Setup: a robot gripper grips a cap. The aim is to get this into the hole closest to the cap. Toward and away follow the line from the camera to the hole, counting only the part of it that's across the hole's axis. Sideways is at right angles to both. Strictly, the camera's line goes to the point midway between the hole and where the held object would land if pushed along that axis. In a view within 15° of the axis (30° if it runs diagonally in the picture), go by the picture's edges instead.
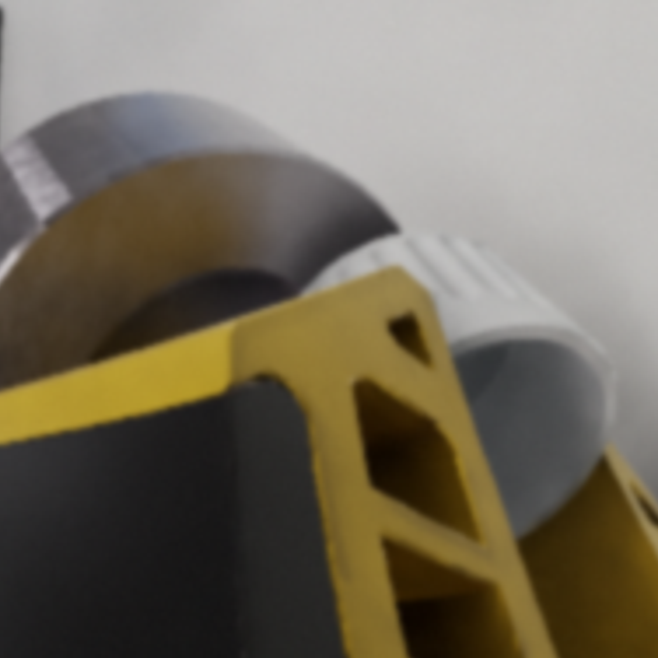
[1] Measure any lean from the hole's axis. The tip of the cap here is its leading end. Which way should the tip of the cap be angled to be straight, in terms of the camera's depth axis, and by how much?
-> Toward the camera, 5°

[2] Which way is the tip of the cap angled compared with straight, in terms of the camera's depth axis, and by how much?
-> Away from the camera, 5°

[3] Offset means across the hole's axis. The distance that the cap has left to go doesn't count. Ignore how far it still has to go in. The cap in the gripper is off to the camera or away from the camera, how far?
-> Away from the camera, 10 mm.

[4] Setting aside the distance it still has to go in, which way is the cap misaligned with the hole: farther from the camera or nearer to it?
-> Farther

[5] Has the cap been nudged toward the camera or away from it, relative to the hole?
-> Away from it

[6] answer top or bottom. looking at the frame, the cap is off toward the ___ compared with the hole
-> top

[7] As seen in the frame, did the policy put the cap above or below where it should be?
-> Above

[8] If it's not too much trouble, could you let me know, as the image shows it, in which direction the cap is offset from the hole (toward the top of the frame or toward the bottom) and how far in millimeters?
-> Toward the top of the frame, 18 mm

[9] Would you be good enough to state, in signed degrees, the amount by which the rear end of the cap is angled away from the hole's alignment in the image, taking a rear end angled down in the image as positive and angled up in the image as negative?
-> +13°

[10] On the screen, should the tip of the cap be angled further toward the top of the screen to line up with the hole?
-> No

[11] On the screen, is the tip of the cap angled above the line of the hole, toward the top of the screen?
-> Yes
